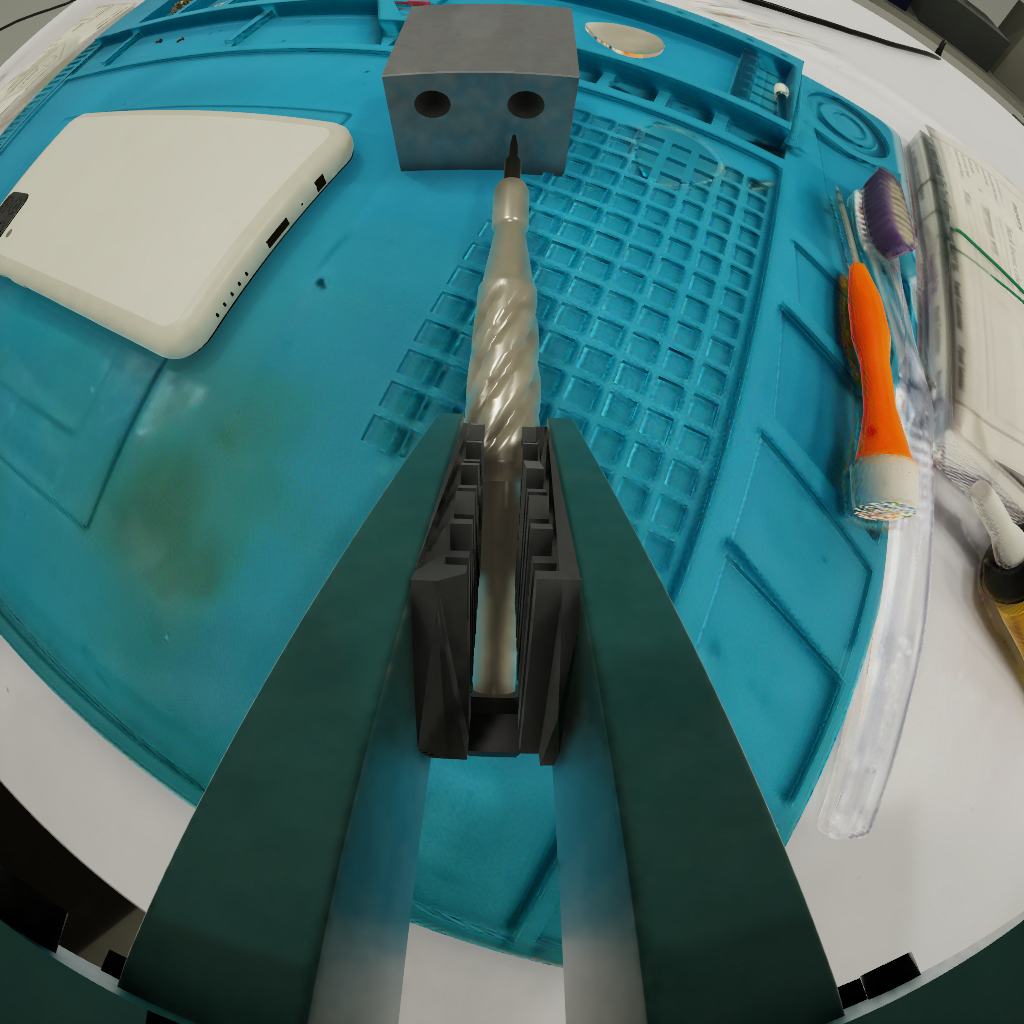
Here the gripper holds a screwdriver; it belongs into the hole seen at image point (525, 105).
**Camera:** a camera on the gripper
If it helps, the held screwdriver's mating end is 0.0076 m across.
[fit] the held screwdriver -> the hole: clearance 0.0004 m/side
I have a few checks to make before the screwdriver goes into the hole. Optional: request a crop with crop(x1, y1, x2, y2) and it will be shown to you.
crop(400, 60, 570, 230)
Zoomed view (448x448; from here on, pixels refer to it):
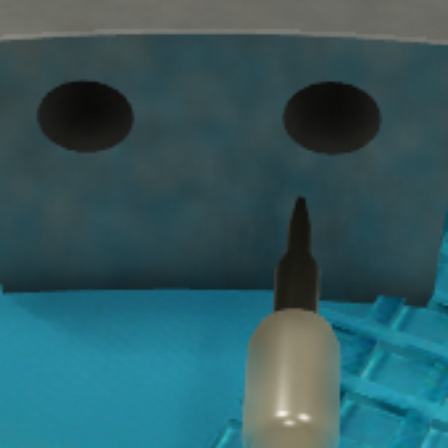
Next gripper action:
Swing the screwdriver's back end 3 degrees nearer to the camera, pivoting on its leading end. Shift the screwdriver 2 mm to the right and 8 mm nearer to the camera. Then guide it straight in.
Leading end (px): (300, 199)
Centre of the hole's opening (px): (331, 118)
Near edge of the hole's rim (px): (334, 81)
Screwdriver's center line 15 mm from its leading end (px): (295, 309)
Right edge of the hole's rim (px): (381, 121)
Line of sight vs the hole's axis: 34 degrees
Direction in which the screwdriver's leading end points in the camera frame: [0.03, -0.99, 0.11]
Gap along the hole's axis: 3 mm
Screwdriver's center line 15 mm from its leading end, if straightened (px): (295, 302)
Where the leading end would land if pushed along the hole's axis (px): (301, 181)
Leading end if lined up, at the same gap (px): (331, 136)
